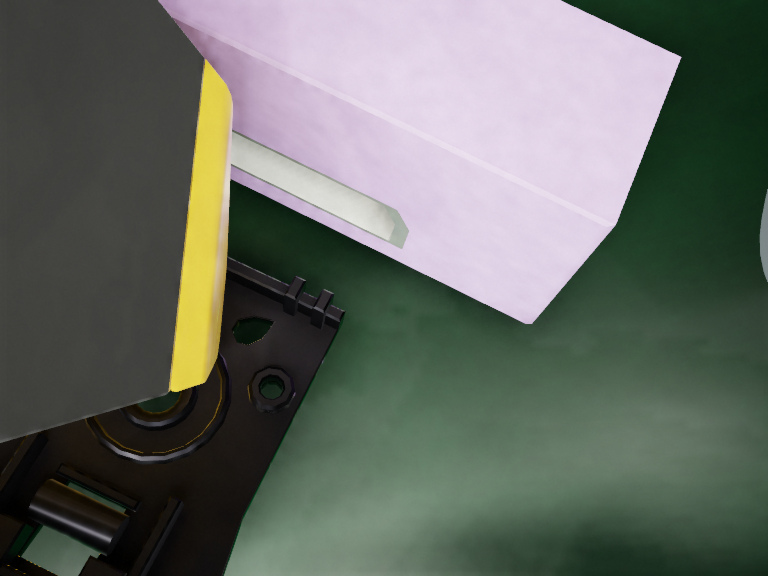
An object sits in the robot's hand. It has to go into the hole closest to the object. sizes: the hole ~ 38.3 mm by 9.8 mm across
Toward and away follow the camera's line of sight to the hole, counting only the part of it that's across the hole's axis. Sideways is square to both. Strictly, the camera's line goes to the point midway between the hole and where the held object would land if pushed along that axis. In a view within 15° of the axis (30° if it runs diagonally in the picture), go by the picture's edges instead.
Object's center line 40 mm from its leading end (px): [82, 508]

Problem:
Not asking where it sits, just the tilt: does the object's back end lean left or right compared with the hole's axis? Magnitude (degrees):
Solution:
Right, 1.2 deg
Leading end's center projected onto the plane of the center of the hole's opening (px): [297, 156]

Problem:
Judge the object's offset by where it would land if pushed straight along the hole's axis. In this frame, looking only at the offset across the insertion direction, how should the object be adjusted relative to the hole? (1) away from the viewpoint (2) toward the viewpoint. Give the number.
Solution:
1
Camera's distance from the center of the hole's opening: 14.0 cm

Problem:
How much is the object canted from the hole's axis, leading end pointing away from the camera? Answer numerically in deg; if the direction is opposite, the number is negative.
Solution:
0.0
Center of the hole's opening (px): [290, 176]
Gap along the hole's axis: 21 mm
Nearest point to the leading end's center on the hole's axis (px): [228, 275]
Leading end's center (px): [233, 258]

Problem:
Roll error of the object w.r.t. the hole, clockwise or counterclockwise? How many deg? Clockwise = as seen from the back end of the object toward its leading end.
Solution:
Counterclockwise, 0.9 deg
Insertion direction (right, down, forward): [0.42, -0.80, 0.43]
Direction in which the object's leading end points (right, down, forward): [0.40, -0.81, 0.43]
